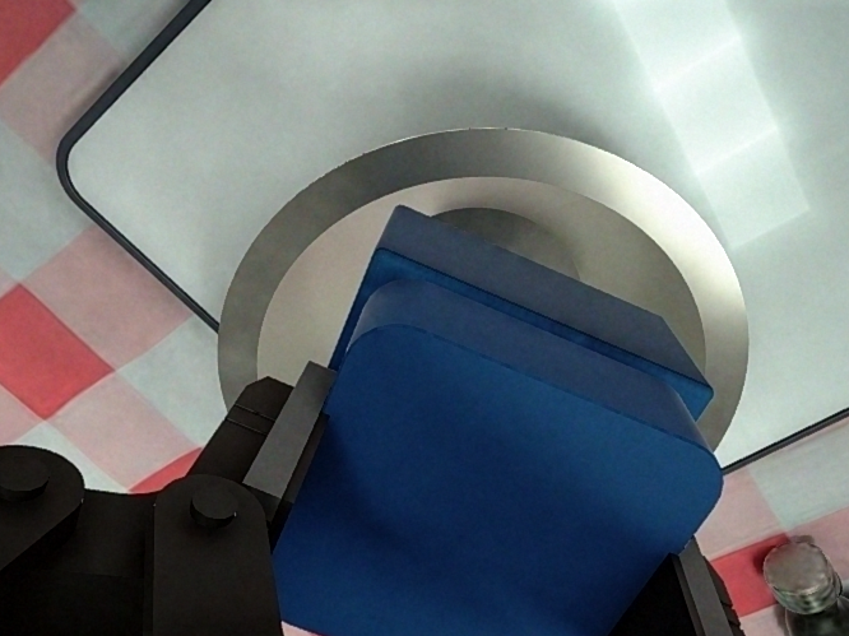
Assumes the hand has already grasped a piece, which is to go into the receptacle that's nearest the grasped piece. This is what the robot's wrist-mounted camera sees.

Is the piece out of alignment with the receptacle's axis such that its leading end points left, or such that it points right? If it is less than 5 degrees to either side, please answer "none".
none
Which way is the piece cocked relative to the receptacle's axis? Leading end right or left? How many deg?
right, 1 degree
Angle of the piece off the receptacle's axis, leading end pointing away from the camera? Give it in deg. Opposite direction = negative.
10
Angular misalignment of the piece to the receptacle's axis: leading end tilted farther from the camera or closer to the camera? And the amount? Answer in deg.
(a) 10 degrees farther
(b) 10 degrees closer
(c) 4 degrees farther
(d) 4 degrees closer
a
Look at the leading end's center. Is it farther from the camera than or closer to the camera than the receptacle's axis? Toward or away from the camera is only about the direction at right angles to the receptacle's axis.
closer
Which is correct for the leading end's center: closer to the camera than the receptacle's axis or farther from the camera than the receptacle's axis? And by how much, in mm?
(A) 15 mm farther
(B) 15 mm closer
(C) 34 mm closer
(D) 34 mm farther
B
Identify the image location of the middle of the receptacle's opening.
(477, 392)
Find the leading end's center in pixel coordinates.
(472, 382)
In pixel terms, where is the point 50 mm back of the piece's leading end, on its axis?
(473, 510)
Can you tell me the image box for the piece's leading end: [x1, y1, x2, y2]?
[300, 200, 666, 531]
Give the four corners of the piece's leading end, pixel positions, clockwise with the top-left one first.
(397, 200), (666, 317), (535, 531), (300, 439)
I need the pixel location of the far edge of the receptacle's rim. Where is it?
(483, 544)
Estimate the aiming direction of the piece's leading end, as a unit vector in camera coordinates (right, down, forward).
[0.07, -0.41, 0.91]
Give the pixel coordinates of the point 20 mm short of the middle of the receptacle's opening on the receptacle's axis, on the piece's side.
(479, 441)
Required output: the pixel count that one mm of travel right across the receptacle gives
3.8
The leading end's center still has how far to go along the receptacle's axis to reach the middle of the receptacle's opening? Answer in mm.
16 mm
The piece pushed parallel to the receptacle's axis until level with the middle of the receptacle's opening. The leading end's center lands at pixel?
(471, 345)
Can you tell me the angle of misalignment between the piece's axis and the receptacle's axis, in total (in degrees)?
10 degrees
